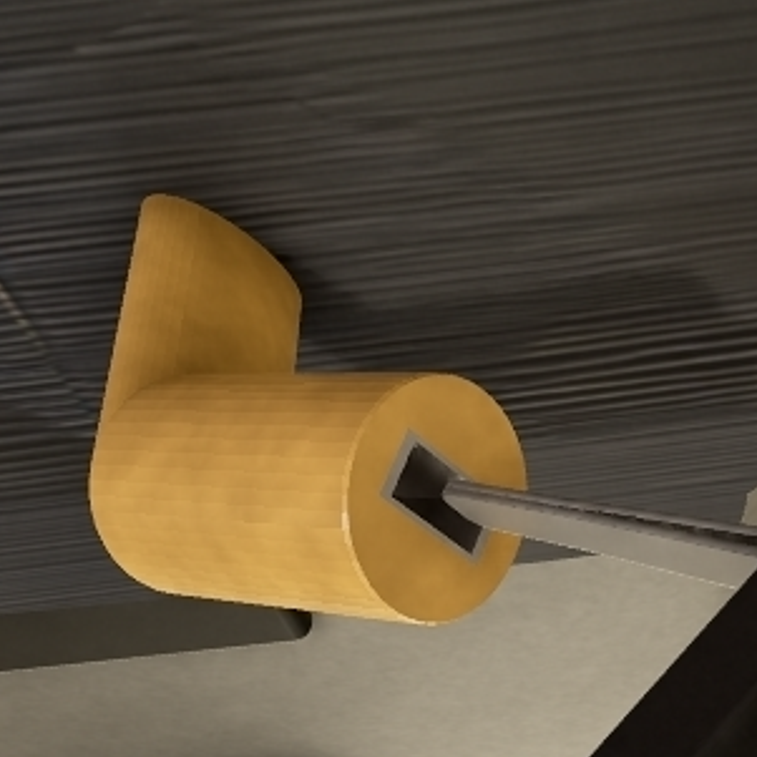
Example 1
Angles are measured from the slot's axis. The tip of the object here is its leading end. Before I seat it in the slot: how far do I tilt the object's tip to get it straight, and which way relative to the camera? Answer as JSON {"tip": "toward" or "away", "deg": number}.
{"tip": "toward", "deg": 3}

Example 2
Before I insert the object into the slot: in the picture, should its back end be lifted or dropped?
Lifted

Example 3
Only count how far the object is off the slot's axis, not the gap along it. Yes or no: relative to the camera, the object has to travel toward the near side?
Yes
